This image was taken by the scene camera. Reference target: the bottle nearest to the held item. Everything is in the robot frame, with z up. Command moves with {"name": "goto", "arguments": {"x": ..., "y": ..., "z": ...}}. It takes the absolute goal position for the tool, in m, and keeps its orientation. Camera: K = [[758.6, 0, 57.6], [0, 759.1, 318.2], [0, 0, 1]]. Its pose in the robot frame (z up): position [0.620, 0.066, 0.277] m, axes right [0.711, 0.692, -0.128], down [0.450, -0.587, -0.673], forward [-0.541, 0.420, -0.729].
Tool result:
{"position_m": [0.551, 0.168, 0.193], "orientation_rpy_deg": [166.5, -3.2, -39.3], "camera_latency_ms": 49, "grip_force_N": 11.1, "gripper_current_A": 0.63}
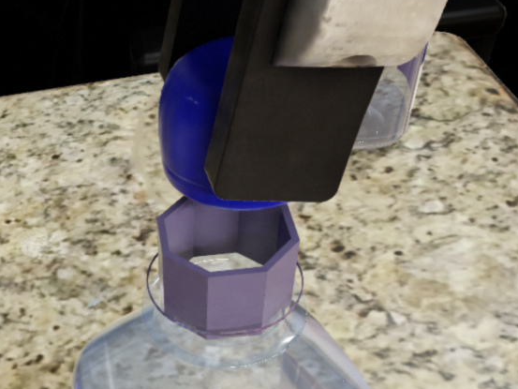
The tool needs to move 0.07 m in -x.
{"name": "goto", "arguments": {"x": 0.481, "y": 0.168, "z": 0.193}}

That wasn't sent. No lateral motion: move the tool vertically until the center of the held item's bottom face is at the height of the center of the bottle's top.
{"name": "goto", "arguments": {"x": 0.551, "y": 0.168, "z": 0.188}}
